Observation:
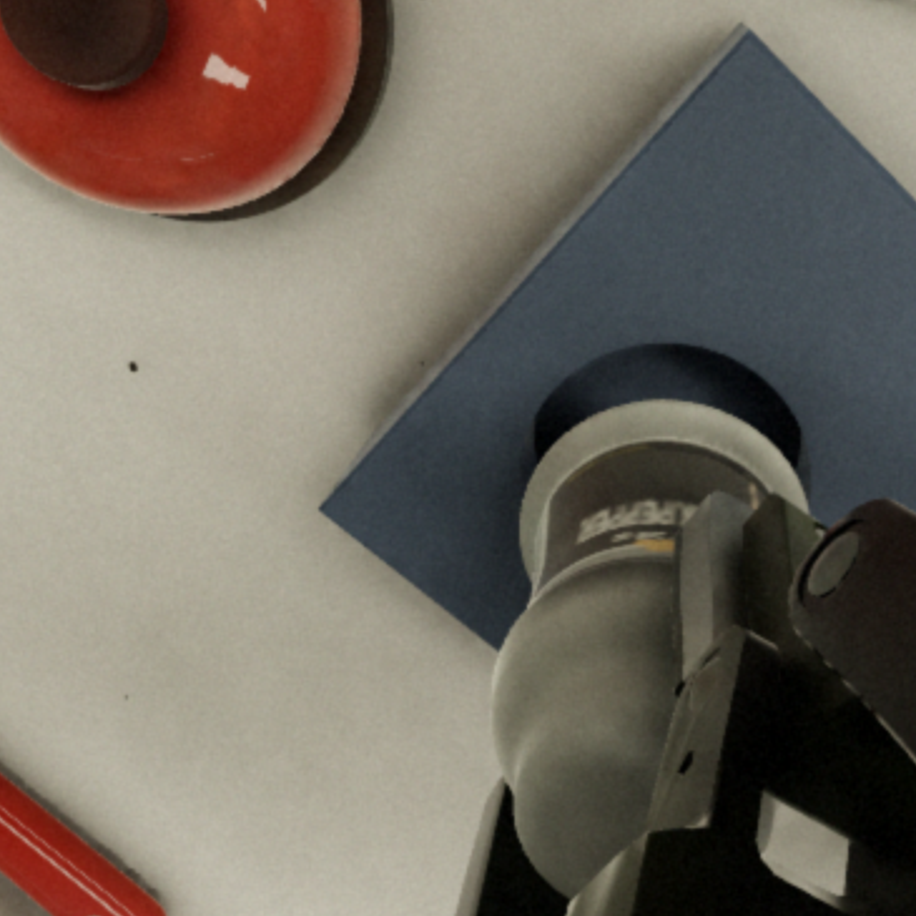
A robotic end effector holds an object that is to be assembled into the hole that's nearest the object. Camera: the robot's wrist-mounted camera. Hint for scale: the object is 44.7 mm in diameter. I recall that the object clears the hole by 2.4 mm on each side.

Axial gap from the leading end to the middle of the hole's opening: 20.0 mm
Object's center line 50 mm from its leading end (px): [652, 722]
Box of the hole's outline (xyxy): [519, 342, 811, 616]

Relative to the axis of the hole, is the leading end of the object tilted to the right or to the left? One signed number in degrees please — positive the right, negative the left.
1

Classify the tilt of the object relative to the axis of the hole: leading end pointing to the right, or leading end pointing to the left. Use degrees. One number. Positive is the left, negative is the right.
-1
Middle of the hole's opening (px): [665, 485]
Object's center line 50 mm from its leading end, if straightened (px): [657, 699]
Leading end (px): [665, 532]

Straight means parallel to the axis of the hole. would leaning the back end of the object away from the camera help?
no

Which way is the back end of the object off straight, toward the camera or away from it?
Away from the camera, by 4°.
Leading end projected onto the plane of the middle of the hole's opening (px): [667, 486]

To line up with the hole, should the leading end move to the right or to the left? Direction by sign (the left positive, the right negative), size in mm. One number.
0.4
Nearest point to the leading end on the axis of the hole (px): [663, 532]
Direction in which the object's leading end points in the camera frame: [0.01, -0.45, 0.89]
